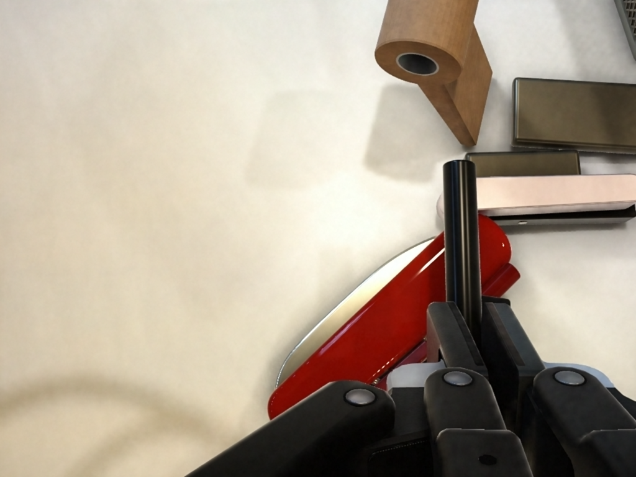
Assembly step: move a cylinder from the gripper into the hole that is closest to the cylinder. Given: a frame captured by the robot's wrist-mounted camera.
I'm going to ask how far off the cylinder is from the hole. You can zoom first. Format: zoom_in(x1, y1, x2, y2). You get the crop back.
zoom_in(280, 0, 620, 340)
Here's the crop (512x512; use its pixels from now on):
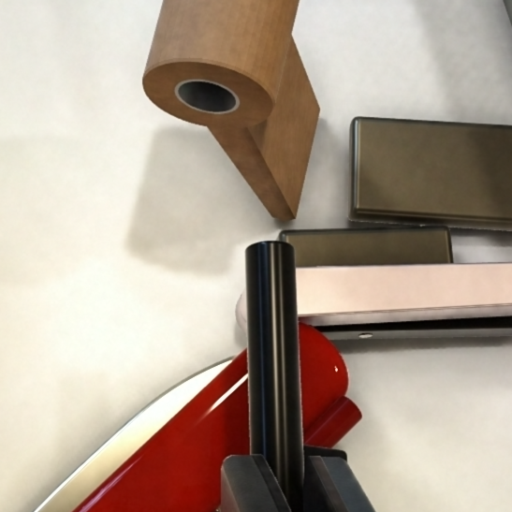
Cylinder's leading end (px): (269, 248)
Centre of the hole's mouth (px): (206, 97)
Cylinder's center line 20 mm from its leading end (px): (273, 358)
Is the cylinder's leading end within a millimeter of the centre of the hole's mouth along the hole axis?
No
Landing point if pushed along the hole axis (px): (296, 132)
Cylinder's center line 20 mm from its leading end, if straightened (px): (244, 355)
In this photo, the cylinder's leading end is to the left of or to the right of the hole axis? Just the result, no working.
Right
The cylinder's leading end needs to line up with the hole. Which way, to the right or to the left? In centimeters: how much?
1.7 cm left
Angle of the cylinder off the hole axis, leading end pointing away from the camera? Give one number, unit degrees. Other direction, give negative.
1
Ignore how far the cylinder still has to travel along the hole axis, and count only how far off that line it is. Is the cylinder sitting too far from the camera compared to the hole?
Yes
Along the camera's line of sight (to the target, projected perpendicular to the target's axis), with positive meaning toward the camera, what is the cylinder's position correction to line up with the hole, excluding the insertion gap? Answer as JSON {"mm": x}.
{"mm": 7}
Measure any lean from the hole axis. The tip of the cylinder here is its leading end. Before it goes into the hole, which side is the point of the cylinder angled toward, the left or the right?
It's angled toward the left.
